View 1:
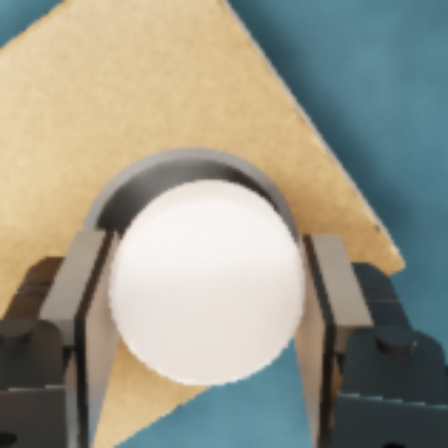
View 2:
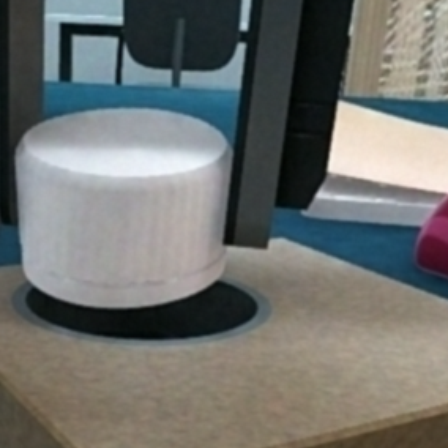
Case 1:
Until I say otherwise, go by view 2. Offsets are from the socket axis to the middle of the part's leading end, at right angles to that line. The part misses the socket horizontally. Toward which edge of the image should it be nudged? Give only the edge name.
right
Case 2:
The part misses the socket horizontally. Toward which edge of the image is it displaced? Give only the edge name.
left
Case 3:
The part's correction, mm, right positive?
3.2 mm
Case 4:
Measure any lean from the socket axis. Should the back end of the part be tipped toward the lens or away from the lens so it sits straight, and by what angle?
Away from the lens, 11.4°
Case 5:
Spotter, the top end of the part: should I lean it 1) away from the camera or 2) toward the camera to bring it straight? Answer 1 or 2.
1
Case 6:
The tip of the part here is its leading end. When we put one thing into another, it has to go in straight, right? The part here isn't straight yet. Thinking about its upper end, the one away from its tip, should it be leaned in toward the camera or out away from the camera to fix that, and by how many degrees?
Out away from the camera, 11.4 degrees.
